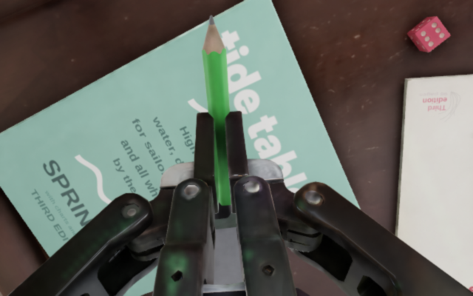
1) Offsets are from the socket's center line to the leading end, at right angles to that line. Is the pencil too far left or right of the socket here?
right
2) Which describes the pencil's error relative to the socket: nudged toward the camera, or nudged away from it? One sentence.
It's nudged away from the camera.
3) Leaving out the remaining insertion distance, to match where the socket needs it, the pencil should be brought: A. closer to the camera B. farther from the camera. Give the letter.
A
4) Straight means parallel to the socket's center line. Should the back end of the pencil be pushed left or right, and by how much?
Left, 5°
